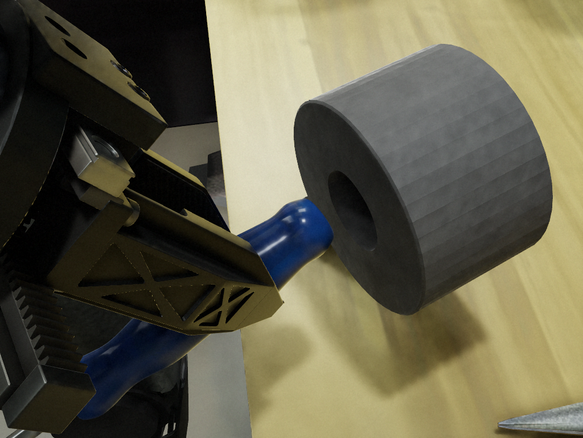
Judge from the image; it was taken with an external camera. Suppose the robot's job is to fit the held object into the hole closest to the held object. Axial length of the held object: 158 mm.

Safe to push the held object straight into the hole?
Not yet. Swing the held object's tail end 9° toward the top of the picture and 8° nearer to the camera, pivoting on its leading end. Move the held object 2.6 mm toward the bottom of the picture and 2.9 mm further from the camera. Then push it straight in.

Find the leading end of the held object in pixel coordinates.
[320, 217]

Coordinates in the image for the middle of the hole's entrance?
[351, 211]

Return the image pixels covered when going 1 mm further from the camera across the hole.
1.1

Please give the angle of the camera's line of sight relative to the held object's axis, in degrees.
81°

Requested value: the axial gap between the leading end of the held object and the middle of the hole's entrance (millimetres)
10.8 mm

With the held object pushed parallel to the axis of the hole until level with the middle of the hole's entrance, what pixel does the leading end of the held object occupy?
[350, 201]

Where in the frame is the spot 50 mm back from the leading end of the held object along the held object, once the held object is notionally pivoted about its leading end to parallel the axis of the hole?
[170, 293]
